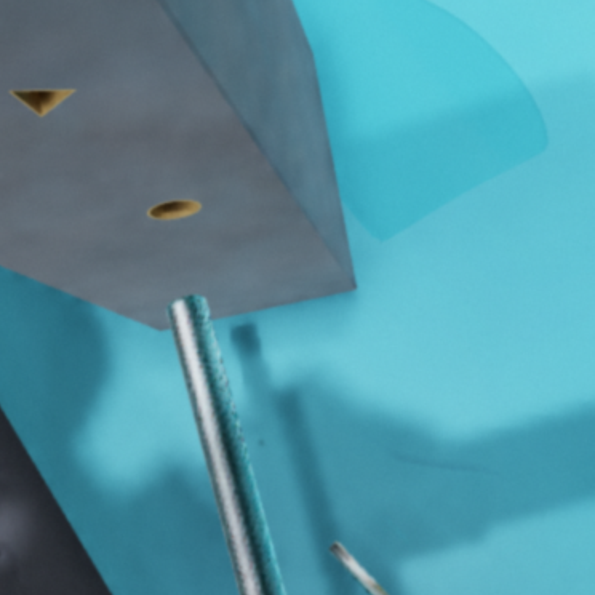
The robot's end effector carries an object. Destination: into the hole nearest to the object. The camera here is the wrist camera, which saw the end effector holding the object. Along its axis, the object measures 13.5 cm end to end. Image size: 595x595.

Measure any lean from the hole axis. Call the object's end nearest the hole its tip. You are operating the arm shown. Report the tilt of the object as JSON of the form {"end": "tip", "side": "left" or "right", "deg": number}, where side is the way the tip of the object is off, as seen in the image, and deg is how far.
{"end": "tip", "side": "left", "deg": 6.2}

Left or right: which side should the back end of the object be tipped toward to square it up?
Left

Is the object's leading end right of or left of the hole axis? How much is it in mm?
0 mm

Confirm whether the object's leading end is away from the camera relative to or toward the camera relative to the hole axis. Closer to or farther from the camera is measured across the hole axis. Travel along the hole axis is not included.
away

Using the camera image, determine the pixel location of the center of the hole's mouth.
(174, 210)

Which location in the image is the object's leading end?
(185, 300)

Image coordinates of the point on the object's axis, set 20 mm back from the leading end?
(225, 454)

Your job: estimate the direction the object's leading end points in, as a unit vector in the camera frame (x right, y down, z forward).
[-0.26, -0.94, 0.21]

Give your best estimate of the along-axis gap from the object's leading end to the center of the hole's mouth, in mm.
11

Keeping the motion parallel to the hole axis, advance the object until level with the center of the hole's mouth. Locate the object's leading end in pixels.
(173, 219)

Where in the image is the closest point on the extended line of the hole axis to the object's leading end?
(186, 293)
